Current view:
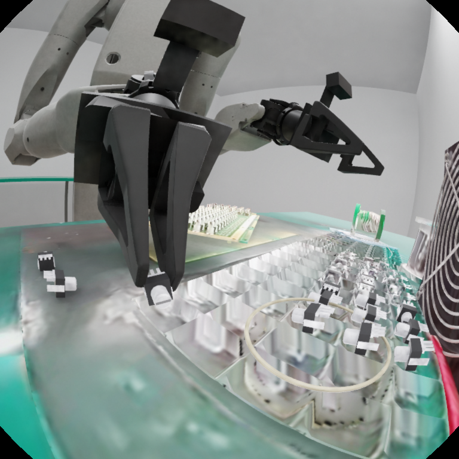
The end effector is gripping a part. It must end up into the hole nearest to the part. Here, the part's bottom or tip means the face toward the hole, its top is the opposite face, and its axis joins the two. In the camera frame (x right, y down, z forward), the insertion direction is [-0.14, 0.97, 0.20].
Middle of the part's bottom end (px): [159, 299]
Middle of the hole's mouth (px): [166, 307]
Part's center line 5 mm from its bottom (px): [157, 289]
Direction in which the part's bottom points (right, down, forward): [0.01, 0.95, 0.32]
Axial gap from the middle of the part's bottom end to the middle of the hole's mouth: 2.7 mm
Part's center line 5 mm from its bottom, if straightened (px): [159, 288]
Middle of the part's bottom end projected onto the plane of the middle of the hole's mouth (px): [159, 305]

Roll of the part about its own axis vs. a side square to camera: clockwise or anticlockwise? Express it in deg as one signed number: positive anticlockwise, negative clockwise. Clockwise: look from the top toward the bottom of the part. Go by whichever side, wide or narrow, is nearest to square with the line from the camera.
7

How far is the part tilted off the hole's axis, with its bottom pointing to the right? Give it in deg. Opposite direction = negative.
10

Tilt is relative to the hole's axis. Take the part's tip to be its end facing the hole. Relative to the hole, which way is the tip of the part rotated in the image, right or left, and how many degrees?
Right, 10 degrees

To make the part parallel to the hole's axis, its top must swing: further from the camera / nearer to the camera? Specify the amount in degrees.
4° further

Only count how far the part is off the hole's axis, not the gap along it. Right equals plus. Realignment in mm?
2.5 mm

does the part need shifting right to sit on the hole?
yes
